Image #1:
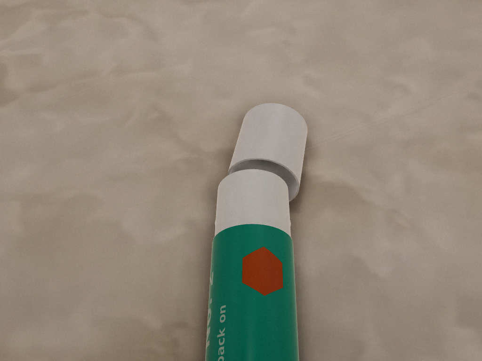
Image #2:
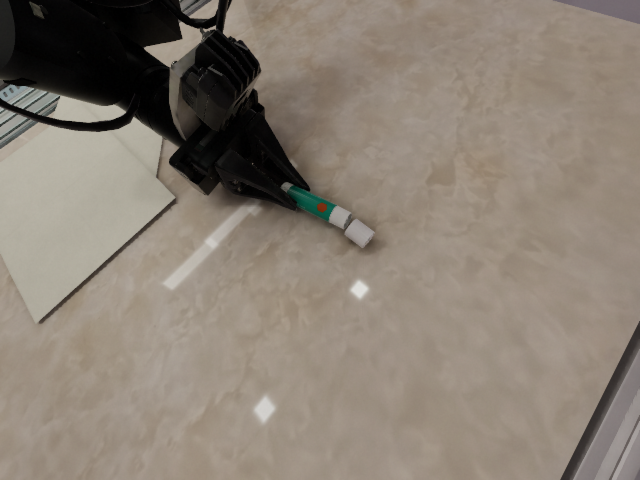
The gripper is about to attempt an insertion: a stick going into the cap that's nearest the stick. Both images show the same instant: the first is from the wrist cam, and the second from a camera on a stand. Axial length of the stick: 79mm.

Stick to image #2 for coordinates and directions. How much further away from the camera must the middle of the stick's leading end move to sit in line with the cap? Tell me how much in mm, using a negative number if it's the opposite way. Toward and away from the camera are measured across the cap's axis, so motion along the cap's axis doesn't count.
2.4
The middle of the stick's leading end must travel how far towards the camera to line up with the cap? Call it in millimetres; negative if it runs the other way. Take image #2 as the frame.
-2.4
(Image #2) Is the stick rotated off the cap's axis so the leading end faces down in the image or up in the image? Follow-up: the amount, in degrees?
up, 11°
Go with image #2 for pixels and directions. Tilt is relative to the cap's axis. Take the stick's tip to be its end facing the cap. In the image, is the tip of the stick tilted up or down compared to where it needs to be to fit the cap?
up
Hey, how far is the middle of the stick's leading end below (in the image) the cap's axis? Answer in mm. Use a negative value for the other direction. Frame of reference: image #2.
-2.7
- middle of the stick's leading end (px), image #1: [252, 189]
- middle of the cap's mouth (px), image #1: [262, 183]
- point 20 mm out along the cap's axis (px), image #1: [249, 246]
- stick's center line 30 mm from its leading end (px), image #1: [252, 301]
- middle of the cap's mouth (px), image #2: [350, 226]
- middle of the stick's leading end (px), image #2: [347, 221]
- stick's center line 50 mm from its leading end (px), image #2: [305, 200]
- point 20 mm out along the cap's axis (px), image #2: [335, 214]
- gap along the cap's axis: 5.2 mm
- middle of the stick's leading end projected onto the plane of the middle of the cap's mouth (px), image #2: [352, 224]
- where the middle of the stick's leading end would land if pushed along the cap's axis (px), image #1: [256, 174]
